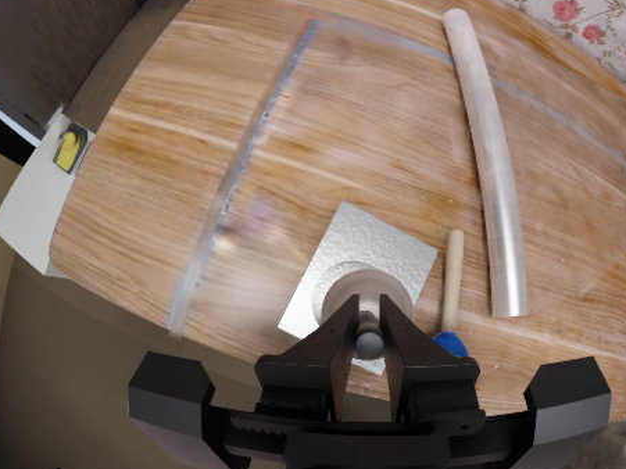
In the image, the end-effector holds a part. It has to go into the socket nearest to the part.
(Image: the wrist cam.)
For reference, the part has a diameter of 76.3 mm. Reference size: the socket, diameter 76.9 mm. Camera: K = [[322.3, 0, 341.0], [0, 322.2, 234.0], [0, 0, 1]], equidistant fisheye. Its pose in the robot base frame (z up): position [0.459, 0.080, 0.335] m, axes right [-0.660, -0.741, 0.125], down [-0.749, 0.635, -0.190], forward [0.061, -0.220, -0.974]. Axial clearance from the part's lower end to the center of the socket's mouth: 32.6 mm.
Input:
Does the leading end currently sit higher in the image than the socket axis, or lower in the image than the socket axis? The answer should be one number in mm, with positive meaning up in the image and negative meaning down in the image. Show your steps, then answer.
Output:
Leading end at (367, 315), socket at (353, 302)
Gap along the axis ≈ 32.6 mm
Pushed straight in, it lands at (360, 313)
Its miss has a component of 10.9 px down in the image
Scale that way ≈ 1.08 px/mm
Offset = 10.9 / 1.08 = 10.1 mm
Answer: -10.1
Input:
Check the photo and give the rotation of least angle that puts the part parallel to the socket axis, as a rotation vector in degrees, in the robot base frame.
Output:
[10, -6, 0]
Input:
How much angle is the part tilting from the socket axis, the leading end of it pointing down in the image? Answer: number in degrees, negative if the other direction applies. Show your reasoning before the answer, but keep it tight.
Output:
Leading end at (367, 315)
50 mm back along its center line: (368, 322)
If it were straight, that would be at (383, 319)
The difference has a component of 3.4 px down in the image
At about 1.49 px/mm, that's 3.4 / 1.49 = 2.3 mm
Its back end leans asin(2.3 / 50) = 3° that way, so its leading end points up in the image
Answer: -3
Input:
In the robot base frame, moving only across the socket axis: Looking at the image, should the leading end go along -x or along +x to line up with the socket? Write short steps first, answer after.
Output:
Move right ≈ -6.1 mm, along [-0.67, -0.75, 0.00]
Move down in the image ≈ -10.0 mm, along [-0.75, 0.67, 0.00]
x: -6.1 × -0.67 + -10.0 × -0.75 = 11.6 mm
Answer: +x
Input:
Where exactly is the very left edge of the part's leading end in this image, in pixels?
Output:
(321, 314)
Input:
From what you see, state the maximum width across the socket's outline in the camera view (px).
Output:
83 px
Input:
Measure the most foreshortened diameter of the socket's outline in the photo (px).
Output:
82 px
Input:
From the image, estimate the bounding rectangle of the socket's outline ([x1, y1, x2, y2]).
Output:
[311, 260, 394, 343]
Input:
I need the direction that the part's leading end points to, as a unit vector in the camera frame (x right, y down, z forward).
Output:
[0.08, 0.15, 0.99]
